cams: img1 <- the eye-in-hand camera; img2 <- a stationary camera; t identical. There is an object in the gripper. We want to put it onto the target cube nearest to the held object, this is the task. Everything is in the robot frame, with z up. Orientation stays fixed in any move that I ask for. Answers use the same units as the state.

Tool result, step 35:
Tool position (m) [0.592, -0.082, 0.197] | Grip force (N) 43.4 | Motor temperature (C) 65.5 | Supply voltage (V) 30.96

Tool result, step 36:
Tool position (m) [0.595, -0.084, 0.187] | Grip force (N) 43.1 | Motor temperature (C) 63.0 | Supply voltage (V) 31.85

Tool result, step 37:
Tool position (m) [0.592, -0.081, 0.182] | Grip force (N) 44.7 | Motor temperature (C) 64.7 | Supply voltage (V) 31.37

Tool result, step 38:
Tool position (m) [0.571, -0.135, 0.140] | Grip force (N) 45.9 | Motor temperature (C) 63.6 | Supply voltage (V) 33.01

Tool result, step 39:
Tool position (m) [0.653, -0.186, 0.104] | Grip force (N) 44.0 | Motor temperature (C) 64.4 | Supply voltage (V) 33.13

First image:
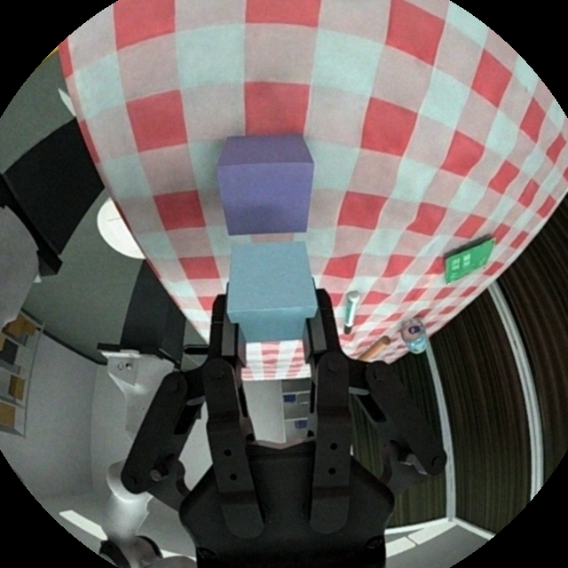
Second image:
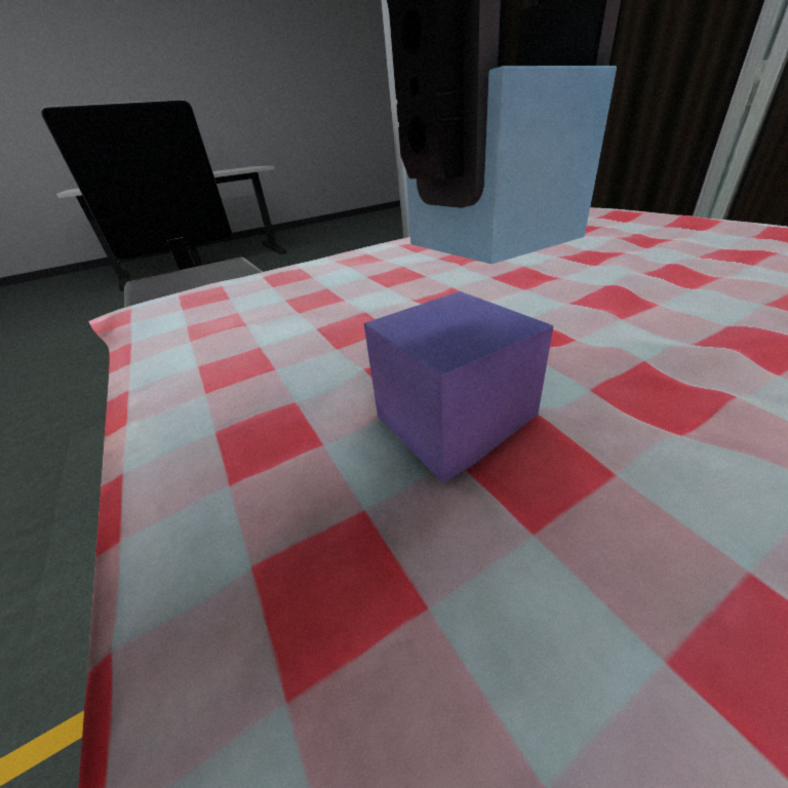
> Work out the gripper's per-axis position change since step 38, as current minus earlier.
[0.082, -0.051, -0.036]

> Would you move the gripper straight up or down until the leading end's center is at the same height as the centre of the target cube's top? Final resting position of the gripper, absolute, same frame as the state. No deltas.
[0.653, -0.186, 0.072]
